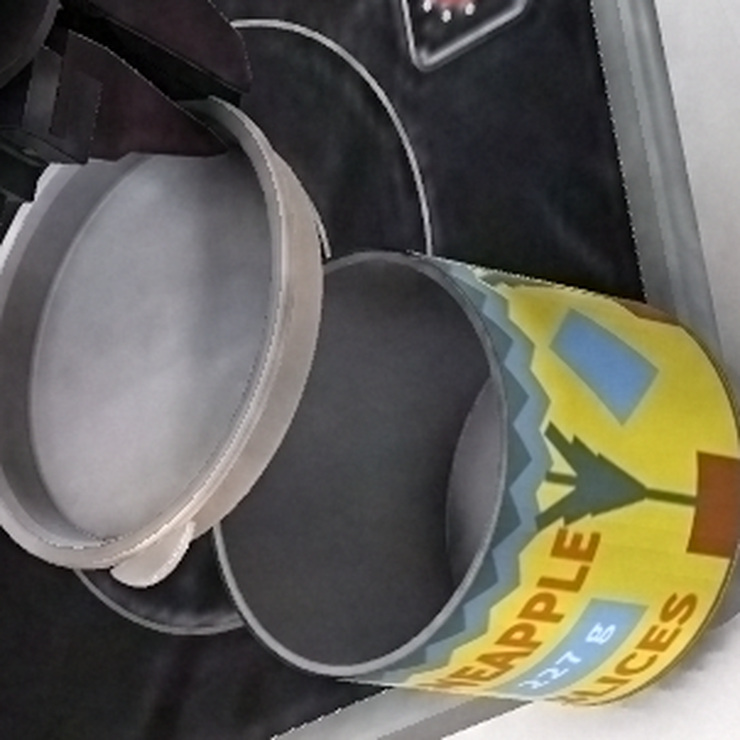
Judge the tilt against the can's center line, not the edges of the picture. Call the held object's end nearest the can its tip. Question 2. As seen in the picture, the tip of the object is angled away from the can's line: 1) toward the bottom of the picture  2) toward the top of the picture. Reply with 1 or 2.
1

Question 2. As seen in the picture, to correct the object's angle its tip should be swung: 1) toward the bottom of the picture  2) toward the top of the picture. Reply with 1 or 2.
2

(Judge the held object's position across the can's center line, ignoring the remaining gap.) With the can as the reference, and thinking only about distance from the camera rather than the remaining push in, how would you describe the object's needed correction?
Further from the camera

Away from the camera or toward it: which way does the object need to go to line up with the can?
away

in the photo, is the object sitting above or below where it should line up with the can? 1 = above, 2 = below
1

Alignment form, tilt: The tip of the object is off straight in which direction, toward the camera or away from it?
The tip is off straight by 2.6° toward the camera.

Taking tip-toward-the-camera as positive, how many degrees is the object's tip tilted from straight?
2.6 degrees

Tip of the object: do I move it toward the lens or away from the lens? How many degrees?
Away from the lens, 2.6°
